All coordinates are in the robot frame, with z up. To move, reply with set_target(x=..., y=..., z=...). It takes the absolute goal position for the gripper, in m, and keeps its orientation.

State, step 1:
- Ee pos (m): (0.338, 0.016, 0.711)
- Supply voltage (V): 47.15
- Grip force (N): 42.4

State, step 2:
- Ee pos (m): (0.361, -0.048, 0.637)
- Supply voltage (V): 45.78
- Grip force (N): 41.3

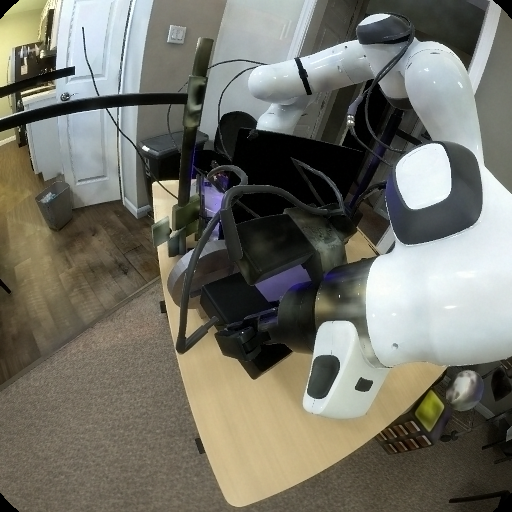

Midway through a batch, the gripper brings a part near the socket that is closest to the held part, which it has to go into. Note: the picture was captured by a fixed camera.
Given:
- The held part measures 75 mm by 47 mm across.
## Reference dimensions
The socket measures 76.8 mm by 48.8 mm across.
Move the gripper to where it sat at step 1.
set_target(x=0.338, y=0.016, z=0.711)
